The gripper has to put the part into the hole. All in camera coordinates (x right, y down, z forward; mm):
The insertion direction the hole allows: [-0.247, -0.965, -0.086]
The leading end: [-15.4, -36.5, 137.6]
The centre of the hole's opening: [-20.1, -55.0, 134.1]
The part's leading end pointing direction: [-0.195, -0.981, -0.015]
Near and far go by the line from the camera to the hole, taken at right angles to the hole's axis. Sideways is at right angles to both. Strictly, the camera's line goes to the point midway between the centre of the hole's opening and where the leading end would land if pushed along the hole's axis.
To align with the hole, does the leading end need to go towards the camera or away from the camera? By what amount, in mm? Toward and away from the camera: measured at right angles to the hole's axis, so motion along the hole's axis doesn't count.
Towards, 1.9 mm
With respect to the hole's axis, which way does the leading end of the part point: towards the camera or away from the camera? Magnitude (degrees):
Away, 3.9°
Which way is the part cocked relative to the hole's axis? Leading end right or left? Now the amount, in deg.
Right, 3.3°
